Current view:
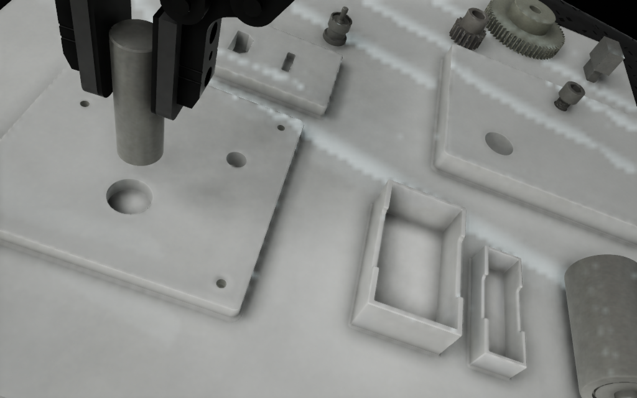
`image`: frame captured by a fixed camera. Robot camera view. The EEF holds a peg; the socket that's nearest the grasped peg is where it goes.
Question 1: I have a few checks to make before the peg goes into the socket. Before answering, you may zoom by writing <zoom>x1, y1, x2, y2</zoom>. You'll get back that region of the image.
<zoom>50, 30, 310, 290</zoom>
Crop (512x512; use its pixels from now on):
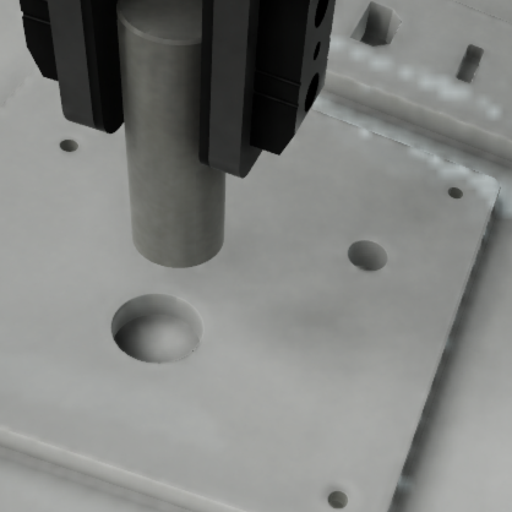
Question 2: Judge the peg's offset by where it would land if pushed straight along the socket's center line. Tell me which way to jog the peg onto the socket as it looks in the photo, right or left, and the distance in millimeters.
Left, 2.9 millimeters
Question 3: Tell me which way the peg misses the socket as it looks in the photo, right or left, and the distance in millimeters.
Right, 2.9 millimeters
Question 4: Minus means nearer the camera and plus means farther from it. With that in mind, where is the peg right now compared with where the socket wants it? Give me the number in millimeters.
+1.9 mm
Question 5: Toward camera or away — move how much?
1.9 mm toward the camera.
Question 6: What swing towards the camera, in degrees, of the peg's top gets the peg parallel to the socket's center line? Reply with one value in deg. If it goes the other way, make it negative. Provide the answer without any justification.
2
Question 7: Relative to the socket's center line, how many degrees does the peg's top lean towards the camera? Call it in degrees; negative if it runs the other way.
-2
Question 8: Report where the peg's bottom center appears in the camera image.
x=178, y=237
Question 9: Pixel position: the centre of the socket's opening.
x=157, y=327
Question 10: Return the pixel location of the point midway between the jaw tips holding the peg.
x=180, y=84
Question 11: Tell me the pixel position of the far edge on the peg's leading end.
x=180, y=206
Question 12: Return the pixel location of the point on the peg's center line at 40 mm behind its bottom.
x=175, y=60
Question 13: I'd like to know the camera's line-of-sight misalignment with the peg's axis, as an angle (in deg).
43 degrees
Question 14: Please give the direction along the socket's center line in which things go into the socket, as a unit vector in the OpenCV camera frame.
[-0.29, 0.59, 0.75]
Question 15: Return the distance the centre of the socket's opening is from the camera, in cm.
22.5 cm
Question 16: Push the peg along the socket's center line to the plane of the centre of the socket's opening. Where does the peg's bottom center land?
x=173, y=320
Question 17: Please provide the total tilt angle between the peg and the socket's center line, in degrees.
4 degrees
